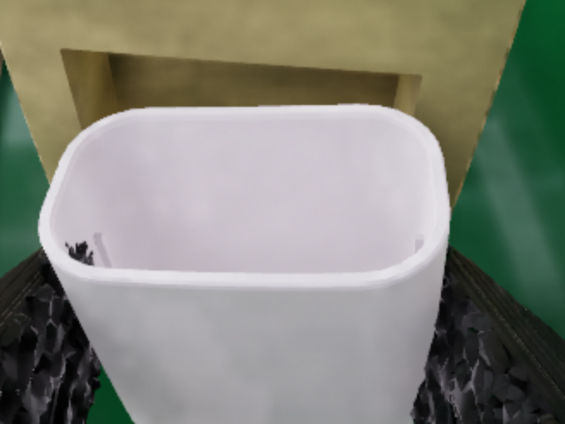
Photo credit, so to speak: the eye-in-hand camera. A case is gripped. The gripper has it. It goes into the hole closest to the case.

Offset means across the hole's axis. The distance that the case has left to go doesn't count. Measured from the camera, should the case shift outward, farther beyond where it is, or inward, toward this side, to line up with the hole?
Inward
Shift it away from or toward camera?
Toward
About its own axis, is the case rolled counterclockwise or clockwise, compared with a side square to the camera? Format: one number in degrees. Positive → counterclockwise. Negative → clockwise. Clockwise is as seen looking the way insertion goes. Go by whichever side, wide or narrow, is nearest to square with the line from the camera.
9
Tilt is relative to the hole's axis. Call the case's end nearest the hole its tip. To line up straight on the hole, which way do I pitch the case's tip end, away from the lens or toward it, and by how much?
Toward the lens, 9°
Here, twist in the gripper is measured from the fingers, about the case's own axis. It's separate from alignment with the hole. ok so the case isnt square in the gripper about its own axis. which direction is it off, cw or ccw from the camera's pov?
ccw
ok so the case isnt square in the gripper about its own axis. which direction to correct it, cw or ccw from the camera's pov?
cw
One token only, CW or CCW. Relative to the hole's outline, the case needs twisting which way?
CW
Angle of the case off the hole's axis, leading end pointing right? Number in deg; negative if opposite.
0
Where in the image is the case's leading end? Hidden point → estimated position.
(267, 217)
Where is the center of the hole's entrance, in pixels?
(240, 164)
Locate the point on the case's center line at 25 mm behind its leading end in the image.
(251, 372)
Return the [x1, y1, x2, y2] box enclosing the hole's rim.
[59, 48, 422, 248]
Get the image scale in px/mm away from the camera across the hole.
3.9
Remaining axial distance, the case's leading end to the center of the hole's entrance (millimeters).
7.9 mm
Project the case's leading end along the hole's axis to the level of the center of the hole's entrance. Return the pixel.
(272, 172)
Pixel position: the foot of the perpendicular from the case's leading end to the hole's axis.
(233, 209)
